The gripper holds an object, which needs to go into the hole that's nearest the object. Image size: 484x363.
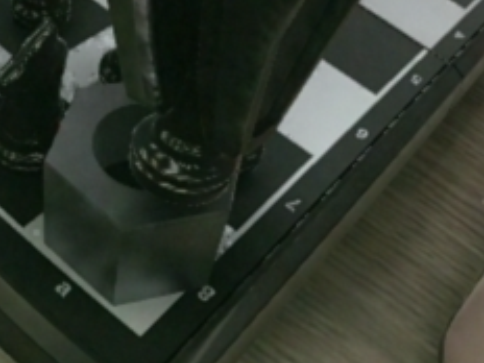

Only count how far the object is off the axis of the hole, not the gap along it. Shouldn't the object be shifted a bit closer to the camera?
No
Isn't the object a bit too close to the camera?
Yes
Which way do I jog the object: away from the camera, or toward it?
away
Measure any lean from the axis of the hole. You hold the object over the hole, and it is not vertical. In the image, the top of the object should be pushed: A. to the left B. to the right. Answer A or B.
A
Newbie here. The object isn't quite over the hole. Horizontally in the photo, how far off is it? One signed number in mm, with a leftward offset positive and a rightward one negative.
-6 mm
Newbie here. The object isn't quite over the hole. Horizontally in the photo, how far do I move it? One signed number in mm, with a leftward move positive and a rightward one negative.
+6 mm
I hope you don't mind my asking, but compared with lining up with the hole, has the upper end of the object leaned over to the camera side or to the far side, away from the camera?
Far side
